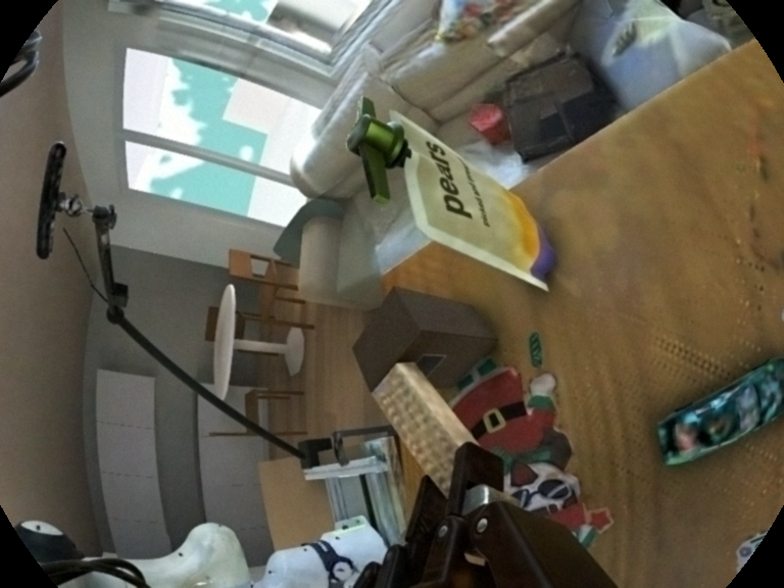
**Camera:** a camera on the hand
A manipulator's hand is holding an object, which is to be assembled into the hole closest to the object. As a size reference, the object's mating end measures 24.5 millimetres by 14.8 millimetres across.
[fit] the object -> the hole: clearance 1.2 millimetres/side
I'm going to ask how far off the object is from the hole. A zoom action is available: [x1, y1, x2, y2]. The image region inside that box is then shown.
[260, 260, 470, 470]
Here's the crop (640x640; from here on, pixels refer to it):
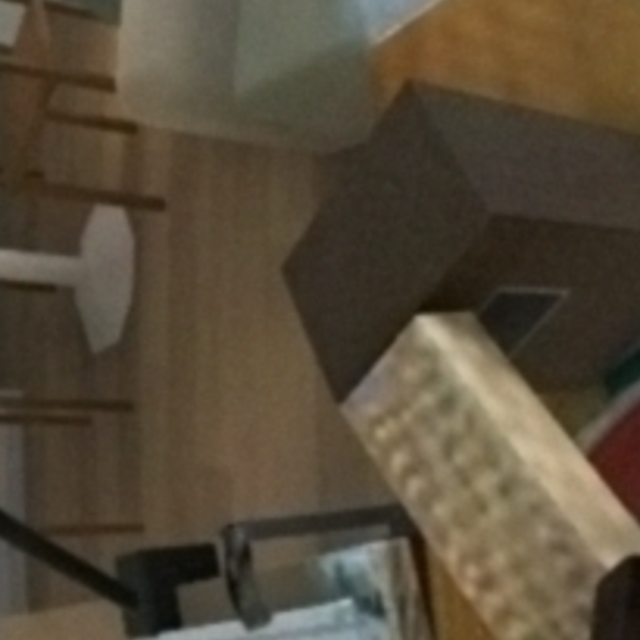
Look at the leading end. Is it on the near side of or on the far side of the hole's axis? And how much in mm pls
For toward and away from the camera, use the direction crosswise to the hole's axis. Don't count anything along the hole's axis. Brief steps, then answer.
Leading end at [403, 359], hole at [491, 339]
Gap along the axis ≈ 3.3 mm
Pushed straight in, it lands at [396, 344]
Its miss has a component of 39.1 px to the near side
Scale that way ≈ 2.57 px/mm
Offset = 39.1 / 2.57 = 15.2 mm
Final answer: 15.2 mm to the near side
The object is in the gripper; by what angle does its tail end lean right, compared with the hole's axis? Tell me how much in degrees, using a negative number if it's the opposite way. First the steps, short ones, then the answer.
Leading end at [403, 359]
30 mm back along its center line: [506, 500]
If it were straight, that would be at [478, 512]
The difference has a component of 29.4 px right
At about 6.46 px/mm, that's 29.4 / 6.46 = 4.6 mm
Its tail end leans asin(4.6 / 30) = 9° that way, so its leading end points left
Final answer: 9
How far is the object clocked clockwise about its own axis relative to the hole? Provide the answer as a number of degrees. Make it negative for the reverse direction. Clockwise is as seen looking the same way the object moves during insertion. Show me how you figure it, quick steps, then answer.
Across its leading end, its midline runs from [366, 404] to [444, 311]
Matched to the hole, that would run from [370, 403] to [440, 311]
So it's rolled about 5° clockwise
Final answer: 5
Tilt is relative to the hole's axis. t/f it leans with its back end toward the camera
false
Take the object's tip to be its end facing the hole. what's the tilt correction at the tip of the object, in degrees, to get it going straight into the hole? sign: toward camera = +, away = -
-6°
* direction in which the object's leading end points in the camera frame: [-0.53, -0.63, 0.57]
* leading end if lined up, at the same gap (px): [499, 353]
